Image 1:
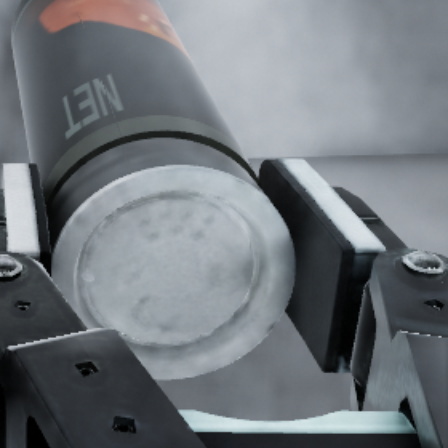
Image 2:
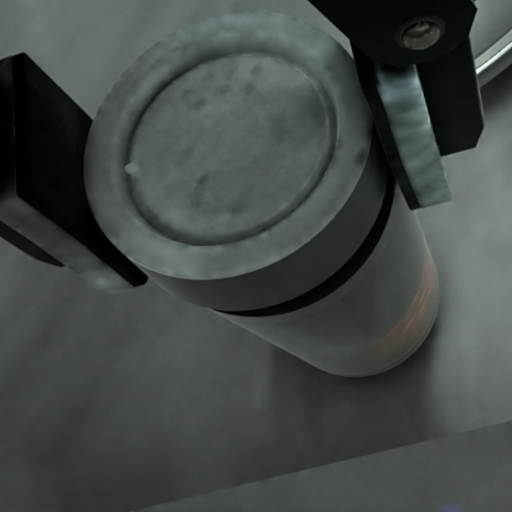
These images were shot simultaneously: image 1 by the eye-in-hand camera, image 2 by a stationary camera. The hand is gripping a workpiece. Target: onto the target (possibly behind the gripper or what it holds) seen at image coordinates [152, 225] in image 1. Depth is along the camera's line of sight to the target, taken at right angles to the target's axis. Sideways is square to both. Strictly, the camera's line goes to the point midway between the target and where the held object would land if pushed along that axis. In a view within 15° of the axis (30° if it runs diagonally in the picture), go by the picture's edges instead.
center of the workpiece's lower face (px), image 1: (154, 242)
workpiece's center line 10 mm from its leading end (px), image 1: (167, 270)
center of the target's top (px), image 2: (261, 182)
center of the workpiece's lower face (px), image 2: (250, 177)
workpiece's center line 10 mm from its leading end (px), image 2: (227, 144)
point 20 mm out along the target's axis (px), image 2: (219, 137)
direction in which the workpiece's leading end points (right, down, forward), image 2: [0.26, 0.45, 0.86]
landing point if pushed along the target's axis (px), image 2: (259, 186)
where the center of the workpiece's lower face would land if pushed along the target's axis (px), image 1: (150, 227)
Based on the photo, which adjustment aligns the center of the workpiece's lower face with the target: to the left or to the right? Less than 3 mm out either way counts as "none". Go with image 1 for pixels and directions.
none
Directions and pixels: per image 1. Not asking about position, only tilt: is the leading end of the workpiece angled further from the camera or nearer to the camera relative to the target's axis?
further
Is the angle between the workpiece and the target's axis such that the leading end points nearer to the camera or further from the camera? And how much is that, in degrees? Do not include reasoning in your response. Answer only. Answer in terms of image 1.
further, 9 degrees
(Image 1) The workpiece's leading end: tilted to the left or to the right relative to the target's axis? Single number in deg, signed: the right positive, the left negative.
-3
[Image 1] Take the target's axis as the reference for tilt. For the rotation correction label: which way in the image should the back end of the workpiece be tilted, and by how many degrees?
Left, 3°
